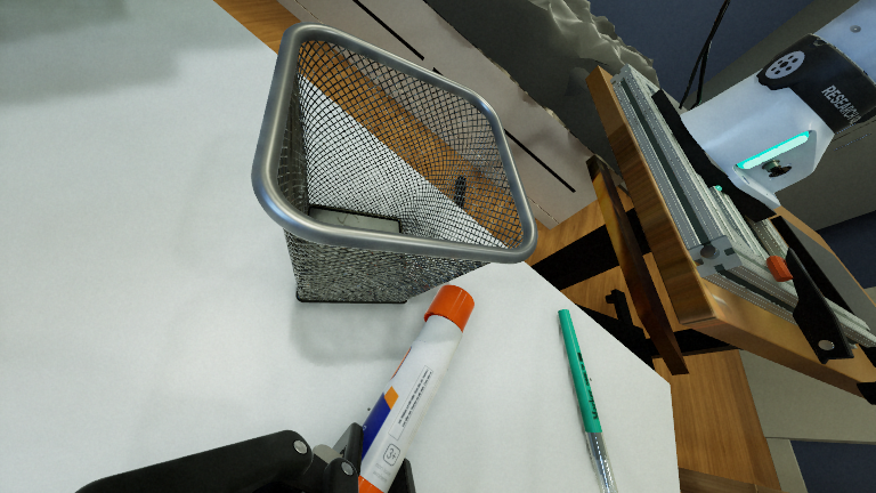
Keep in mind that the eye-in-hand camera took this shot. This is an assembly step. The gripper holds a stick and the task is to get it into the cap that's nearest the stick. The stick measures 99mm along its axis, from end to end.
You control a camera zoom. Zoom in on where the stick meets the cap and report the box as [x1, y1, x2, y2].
[280, 220, 520, 460]
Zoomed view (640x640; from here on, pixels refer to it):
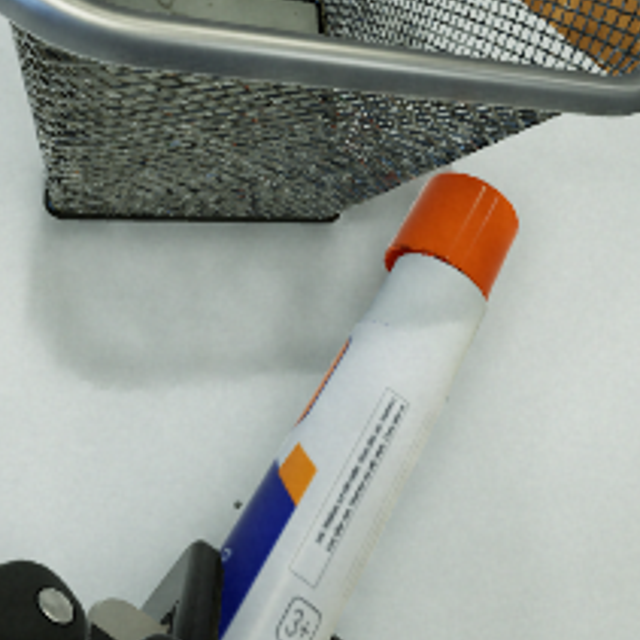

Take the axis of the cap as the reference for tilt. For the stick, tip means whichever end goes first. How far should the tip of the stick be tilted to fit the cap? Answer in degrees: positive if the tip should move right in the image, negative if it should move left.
-2°

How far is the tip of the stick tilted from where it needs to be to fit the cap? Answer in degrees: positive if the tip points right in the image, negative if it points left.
+2°

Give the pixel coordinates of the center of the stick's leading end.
(440, 287)

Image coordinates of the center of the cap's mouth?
(432, 282)

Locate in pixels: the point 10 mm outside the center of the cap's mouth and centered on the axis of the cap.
(414, 317)

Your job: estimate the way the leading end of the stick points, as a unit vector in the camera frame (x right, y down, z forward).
[0.46, -0.62, 0.63]

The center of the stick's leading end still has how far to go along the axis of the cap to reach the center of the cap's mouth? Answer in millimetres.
1 mm

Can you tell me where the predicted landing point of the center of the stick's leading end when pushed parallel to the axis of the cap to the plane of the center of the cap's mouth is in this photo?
(441, 285)
